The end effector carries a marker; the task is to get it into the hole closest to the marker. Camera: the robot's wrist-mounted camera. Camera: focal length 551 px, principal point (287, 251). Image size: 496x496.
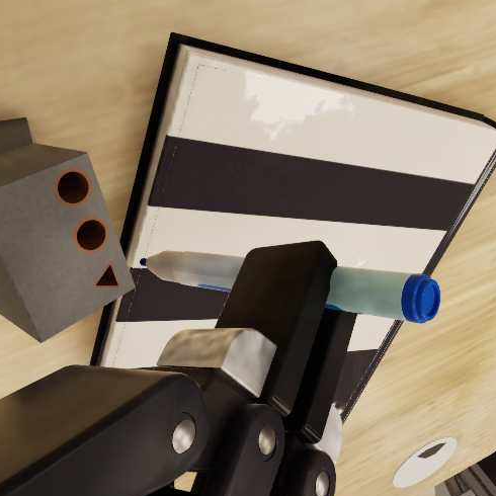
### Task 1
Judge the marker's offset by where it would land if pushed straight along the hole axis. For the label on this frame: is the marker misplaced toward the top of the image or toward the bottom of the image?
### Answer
Bottom

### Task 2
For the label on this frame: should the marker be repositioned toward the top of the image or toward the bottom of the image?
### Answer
Top

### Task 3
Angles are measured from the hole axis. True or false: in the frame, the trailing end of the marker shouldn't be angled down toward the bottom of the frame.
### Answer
False

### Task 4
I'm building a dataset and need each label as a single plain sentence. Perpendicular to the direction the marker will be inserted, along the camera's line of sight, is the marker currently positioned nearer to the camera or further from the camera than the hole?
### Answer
It is positioned further from the camera.

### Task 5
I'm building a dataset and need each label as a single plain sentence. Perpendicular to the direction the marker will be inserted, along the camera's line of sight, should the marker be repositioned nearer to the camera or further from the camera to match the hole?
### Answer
It should be repositioned nearer to the camera.

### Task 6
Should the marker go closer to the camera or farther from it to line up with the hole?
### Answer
Closer
